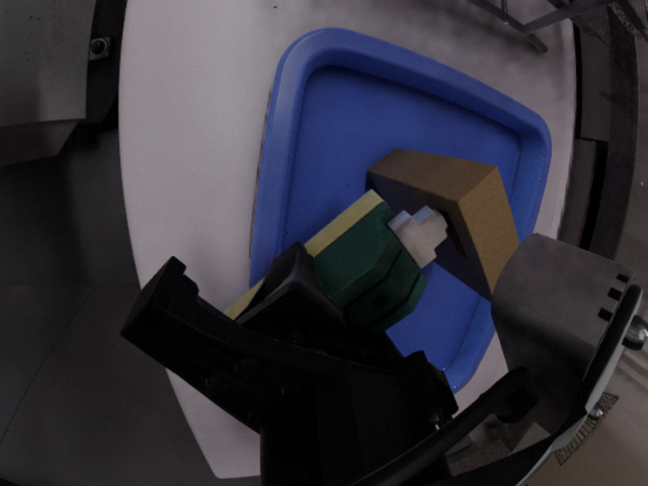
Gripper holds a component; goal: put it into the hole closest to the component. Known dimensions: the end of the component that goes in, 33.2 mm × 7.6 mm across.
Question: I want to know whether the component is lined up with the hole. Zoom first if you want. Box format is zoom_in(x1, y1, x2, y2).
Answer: zoom_in(300, 150, 540, 390)
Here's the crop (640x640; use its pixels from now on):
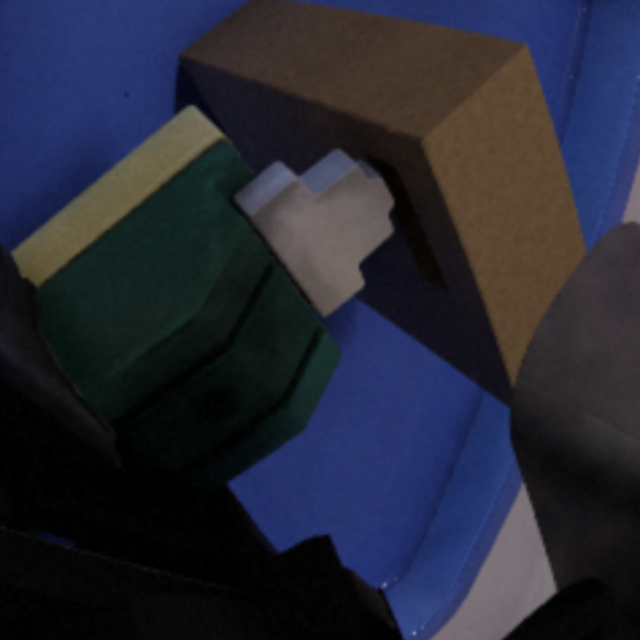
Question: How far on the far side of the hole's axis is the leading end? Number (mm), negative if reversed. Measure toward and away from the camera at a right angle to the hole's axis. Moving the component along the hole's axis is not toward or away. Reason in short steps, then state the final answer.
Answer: Leading end at [378, 180], hole at [410, 226]
Gap along the axis ≈ 2.8 mm
Pushed straight in, it lands at [389, 171]
Its miss has a component of 19.1 px towards the camera
Scale that way ≈ 1.81 px/mm
Offset = 19.1 / 1.81 = 10.6 mm
Final answer: -10.6
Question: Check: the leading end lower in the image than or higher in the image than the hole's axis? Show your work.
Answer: Leading end at [378, 180], hole at [410, 226]
Gap along the axis ≈ 2.8 mm
Pushed straight in, it lands at [389, 171]
Its miss has a component of 55.3 px up in the image
Scale that way ≈ 5.15 px/mm
Offset = 55.3 / 5.15 = 10.7 mm
Final answer: higher
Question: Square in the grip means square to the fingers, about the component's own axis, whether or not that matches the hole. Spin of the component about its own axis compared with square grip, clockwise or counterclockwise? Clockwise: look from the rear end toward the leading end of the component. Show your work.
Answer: Across its leading end, its midline runs from [370, 164] to [387, 195]
Square in the fingers, that would run from [368, 163] to [388, 196]
So it's rolled about 5° clockwise
Final answer: clockwise
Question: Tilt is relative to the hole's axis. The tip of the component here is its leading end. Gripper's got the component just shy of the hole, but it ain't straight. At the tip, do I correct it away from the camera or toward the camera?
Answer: Away
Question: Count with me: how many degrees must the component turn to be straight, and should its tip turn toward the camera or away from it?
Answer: 10 degrees, away from the camera.
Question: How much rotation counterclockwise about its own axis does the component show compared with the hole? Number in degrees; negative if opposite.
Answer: -7
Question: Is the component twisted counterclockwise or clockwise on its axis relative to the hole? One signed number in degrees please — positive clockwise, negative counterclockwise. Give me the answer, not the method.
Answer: 7
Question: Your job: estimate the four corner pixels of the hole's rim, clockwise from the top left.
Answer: [365, 153], [395, 166], [450, 294], [422, 277]
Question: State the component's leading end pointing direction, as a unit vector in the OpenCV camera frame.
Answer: [0.76, -0.62, -0.17]
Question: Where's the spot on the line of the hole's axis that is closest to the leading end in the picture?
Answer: [401, 235]
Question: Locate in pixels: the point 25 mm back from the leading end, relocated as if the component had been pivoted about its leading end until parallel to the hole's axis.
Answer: [280, 265]
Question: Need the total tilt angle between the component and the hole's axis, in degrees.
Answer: 10
